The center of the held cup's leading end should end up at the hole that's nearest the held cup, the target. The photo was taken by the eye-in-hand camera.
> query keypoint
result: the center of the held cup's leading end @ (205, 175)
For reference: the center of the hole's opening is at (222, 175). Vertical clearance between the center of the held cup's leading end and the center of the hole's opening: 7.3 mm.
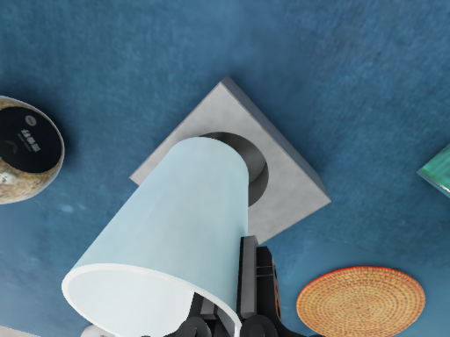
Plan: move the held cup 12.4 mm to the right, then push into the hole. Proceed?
No. Tilt the held cup's tail end 8.9 degrees nearer to the camera, pivoting on its leading end. Then make that move, and guide it straight in.
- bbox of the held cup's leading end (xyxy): [164, 137, 248, 205]
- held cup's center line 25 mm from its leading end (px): (197, 196)
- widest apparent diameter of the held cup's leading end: 86 px
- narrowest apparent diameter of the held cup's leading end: 66 px
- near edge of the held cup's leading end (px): (215, 139)
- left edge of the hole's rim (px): (177, 162)
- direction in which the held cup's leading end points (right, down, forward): [0.16, -0.58, 0.80]
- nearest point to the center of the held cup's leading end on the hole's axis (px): (221, 180)
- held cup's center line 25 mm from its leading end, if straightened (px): (199, 192)
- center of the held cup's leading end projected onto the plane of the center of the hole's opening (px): (207, 170)
